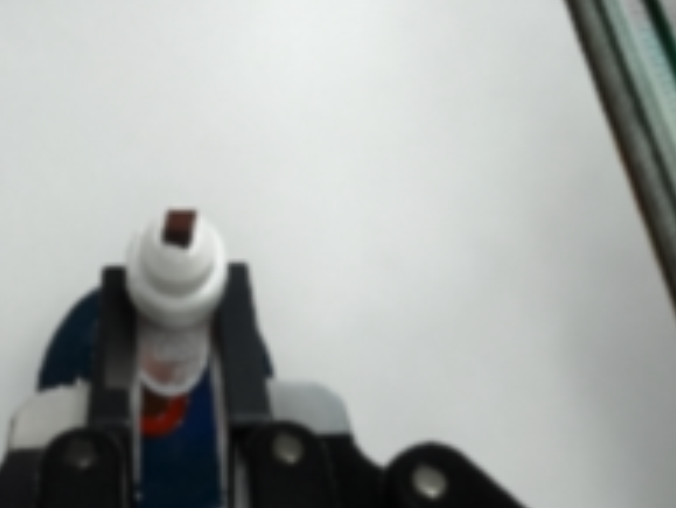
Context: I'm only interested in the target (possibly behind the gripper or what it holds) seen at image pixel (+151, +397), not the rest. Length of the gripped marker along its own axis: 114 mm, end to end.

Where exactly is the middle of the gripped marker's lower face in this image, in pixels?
[171, 357]

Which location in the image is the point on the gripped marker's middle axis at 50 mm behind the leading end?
[173, 315]

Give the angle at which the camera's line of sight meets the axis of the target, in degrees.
1°

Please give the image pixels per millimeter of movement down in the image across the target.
4.3

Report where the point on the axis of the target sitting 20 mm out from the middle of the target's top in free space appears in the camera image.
[150, 397]

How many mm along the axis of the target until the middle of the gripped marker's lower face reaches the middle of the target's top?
Hard to tell when looking along the axis: probably 0 to 20 mm. A side view would settle it.

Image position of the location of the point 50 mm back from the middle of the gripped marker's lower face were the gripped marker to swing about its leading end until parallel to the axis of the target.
[171, 349]

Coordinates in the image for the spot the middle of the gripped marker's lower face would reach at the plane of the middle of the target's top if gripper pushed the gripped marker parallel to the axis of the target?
[171, 358]

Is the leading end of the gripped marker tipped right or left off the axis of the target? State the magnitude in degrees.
0°

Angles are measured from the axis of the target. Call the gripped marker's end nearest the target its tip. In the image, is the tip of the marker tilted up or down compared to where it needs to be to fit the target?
down

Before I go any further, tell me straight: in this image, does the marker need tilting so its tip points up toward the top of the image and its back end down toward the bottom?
Yes

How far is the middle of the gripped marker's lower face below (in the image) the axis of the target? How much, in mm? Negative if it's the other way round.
-9.3

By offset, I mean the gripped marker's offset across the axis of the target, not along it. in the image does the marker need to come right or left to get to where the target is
left
